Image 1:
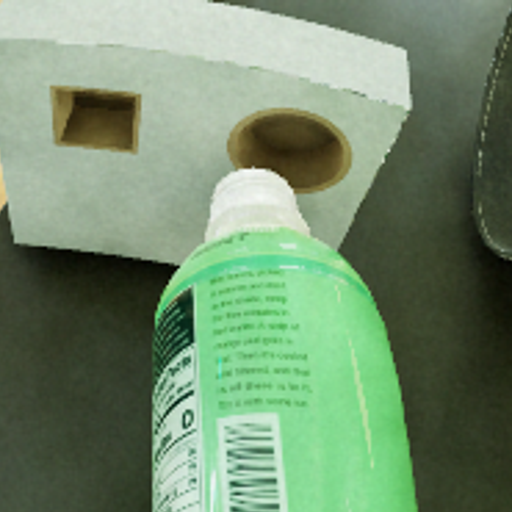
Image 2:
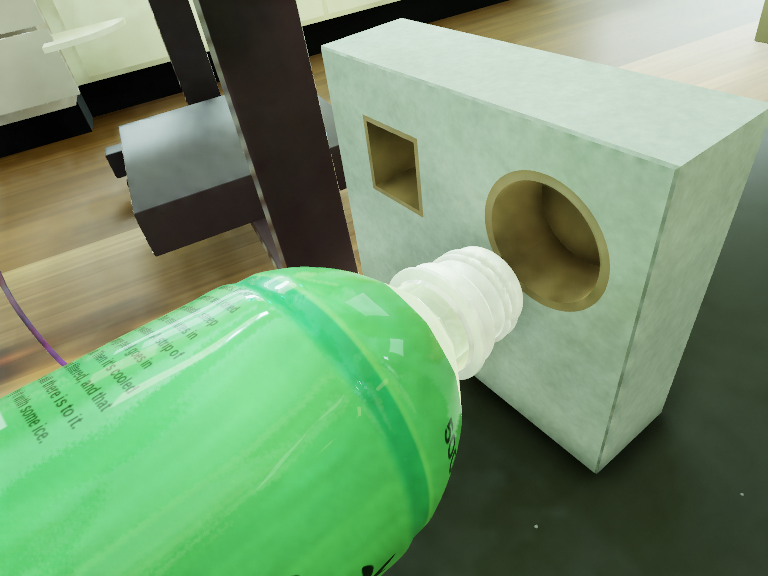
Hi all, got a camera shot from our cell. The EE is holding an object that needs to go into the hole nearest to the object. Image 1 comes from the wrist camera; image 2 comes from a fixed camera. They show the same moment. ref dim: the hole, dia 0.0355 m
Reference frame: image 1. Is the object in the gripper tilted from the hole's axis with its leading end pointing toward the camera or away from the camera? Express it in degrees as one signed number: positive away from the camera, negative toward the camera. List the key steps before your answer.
If it were straight, the object would be seen about 46° from end-on
It's seen about 41° from end-on
Its back end leans 46 - 41 = 5° toward the camera, so its leading end points away from the camera
Answer: 5
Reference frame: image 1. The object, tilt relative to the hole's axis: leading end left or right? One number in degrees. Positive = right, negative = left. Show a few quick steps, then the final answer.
Leading end at (252, 195)
50 mm back along its center line: (263, 303)
If it were straight, that would be at (235, 310)
The difference has a component of 27.1 px right
At about 3.42 px/mm, that's 27.1 / 3.42 = 7.9 mm
Its back end leans asin(7.9 / 50) = 9° that way, so its leading end points left
Answer: -9
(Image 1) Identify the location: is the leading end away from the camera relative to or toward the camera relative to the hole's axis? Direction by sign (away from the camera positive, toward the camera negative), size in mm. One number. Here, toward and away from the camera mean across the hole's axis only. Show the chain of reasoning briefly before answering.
Image 1: leading end at (252, 195), hole at (289, 153)
Image 2: leading end at (484, 286), hole at (540, 243)
Let g be the gap along the axis, d the offset away from image 1's camera, and s the offset to the right in image 1
s ≈ -10.2 mm
In image 1 it looks 16.5 mm out along the axis: 0.67 g + 0.74 d + 0.02 s = 16.5
In image 2 it looks 1.6 mm across the axis (down is positive): 0.72 d + 0.69 s = 1.6
Solving: g = 11.7 mm, d = 12.0 mm
Answer: 12.0
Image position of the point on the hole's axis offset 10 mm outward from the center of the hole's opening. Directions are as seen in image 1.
(287, 172)
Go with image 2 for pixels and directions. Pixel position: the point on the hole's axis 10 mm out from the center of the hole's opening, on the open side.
(514, 260)
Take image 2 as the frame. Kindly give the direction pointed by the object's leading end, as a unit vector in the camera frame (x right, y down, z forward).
[0.70, -0.44, 0.56]
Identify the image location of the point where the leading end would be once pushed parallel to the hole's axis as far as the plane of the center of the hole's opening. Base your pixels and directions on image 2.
(513, 267)
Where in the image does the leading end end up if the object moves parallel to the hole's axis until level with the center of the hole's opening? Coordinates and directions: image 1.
(255, 172)
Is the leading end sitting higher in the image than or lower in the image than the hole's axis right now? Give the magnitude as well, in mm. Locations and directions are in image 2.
lower, 1.5 mm
